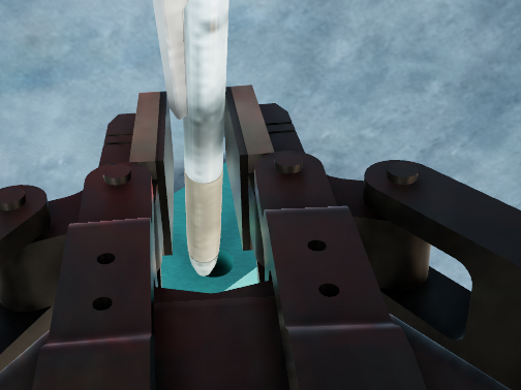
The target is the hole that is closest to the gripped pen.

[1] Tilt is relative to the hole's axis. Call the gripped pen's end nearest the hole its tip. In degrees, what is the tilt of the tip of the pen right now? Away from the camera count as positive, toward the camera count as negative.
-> +16°
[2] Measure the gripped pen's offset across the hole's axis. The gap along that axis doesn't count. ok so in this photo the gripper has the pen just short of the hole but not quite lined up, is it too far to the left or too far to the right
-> too far to the left
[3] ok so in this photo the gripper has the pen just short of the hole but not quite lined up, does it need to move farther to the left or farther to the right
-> farther to the right
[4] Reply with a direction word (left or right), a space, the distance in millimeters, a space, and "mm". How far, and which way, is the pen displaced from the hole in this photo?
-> left 3 mm
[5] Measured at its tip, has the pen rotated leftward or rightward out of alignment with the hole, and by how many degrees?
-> Leftward, 2°
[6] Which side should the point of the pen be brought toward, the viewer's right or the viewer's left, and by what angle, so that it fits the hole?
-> The viewer's right, 2°
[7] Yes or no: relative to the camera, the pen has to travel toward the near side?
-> No
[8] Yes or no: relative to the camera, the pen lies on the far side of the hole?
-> No
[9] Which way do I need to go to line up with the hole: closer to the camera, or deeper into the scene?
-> Deeper into the scene.
